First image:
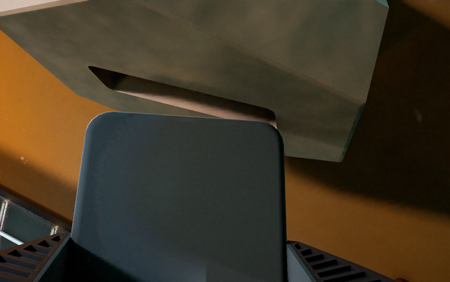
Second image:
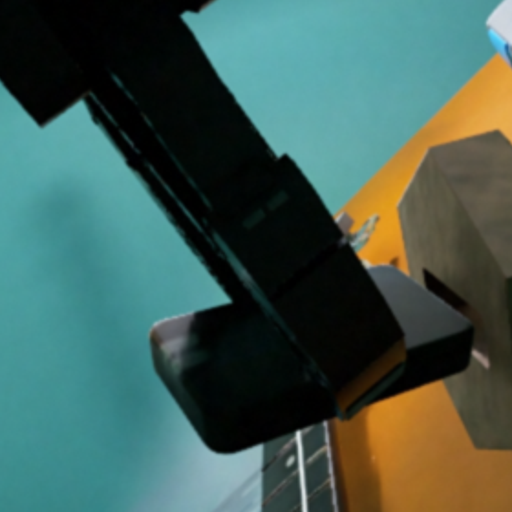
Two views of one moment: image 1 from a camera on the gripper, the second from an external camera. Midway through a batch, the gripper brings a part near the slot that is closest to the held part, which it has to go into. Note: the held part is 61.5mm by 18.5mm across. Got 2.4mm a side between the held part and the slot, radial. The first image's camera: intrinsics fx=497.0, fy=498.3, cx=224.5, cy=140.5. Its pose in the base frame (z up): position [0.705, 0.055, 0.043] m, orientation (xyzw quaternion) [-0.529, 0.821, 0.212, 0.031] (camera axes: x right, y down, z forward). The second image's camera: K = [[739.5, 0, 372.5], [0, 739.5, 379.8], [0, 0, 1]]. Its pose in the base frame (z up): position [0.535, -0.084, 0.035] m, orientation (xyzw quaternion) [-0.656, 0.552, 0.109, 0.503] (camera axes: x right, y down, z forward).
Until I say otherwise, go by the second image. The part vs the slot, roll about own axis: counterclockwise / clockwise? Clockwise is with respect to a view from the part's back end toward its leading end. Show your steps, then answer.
Across its leading end, its midline runs from (430, 330) to (434, 291)
Matched to the slot, that would run from (432, 332) to (431, 290)
So it's rolled about 13° clockwise
Answer: clockwise

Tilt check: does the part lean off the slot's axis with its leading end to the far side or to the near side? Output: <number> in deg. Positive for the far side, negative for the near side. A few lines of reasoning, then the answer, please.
If it were straight, the part would be seen about 75° from end-on
It's seen about 57° from end-on
Its back end leans 75 - 57 = 18° to the near side, so its leading end points to the far side
Answer: 18

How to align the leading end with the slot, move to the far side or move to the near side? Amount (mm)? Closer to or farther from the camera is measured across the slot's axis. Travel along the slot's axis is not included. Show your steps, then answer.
The second image: leading end at (432, 311), slot at (453, 314)
The first image: leading end at (186, 125), slot at (183, 98)
Let g be the gap along the axis, d the offset away from the second image's camera, and s the offset downward in the second image
s ≈ -3.6 mm
In the second image it looks 7.6 mm out along the axis: 0.96 g + 0.28 d = 7.6
In the first image it looks 3.8 mm across the axis (right is positive): -0.74 d + 0.68 s = 3.8
Solving: g = 10.4 mm, d = -8.4 mm
Answer: far side, 8.4 mm

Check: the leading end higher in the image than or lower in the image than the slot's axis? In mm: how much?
higher, 3.6 mm

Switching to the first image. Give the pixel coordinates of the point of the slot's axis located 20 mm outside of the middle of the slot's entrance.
(165, 152)

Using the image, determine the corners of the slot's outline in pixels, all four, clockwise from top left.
(84, 64), (274, 110), (277, 131), (109, 89)

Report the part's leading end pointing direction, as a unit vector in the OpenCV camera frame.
[0.02, -0.92, 0.39]

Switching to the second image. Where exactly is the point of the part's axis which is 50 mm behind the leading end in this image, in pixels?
(321, 344)

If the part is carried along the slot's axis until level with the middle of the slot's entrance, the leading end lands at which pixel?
(456, 303)

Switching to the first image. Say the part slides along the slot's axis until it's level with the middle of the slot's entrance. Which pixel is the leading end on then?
(196, 95)
